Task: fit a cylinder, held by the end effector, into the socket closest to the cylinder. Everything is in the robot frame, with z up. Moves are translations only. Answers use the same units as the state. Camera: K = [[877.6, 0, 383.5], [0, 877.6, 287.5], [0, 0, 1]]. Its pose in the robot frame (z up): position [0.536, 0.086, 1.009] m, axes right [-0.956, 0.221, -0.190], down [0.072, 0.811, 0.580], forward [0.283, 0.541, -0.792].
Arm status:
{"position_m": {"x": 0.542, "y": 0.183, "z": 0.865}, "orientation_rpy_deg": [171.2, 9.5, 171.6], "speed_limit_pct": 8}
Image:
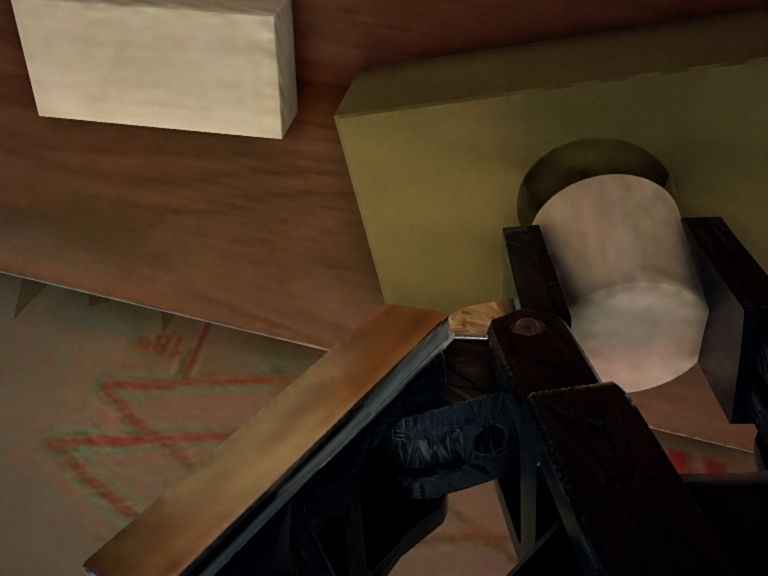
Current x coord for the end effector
0.542 m
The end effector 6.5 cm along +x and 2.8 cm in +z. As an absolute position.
{"x": 0.607, "y": 0.183, "z": 0.893}
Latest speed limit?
8%
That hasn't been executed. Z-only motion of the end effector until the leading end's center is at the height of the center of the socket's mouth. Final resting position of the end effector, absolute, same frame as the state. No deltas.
{"x": 0.542, "y": 0.183, "z": 0.855}
